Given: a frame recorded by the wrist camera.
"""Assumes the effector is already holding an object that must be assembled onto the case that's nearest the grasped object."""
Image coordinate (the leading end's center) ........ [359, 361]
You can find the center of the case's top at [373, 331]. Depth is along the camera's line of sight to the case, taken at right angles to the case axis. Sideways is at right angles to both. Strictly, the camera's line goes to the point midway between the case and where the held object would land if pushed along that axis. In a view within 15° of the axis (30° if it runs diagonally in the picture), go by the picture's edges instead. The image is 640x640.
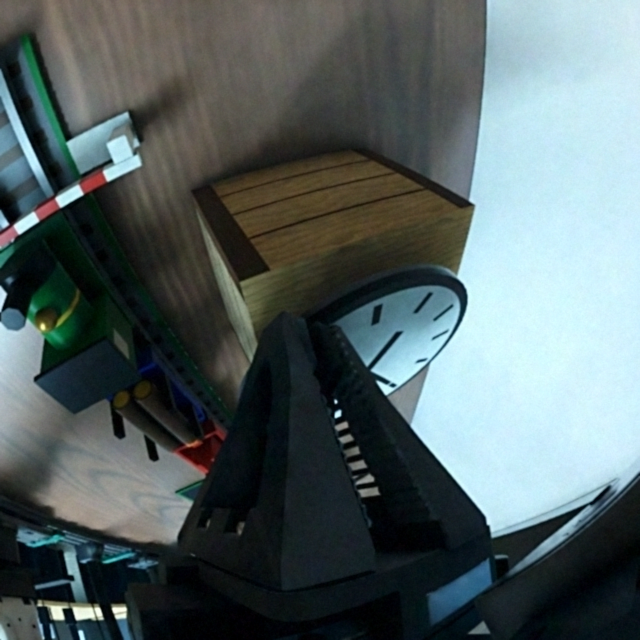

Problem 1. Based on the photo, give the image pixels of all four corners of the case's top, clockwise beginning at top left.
[239, 281], [476, 204], [433, 353], [283, 431]
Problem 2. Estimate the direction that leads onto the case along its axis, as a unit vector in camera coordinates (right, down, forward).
[-0.48, -0.63, 0.62]
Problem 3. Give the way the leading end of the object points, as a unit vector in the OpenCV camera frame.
[-0.44, -0.73, 0.53]
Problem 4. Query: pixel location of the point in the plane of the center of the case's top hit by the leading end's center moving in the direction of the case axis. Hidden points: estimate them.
[337, 333]
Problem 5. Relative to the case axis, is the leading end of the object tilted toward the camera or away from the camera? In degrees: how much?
5° toward
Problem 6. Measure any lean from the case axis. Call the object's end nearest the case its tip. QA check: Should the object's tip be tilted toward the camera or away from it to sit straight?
The tip should be tilted 5° away from the camera.
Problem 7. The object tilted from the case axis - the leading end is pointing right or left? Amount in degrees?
6° right
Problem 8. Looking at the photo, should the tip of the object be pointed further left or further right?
It should be pointed further left.
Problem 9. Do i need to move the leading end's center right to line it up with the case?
yes
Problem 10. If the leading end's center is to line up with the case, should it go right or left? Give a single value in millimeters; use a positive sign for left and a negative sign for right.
-17.3
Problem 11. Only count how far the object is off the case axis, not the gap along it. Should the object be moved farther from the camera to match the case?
Yes
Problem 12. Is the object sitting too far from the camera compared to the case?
No
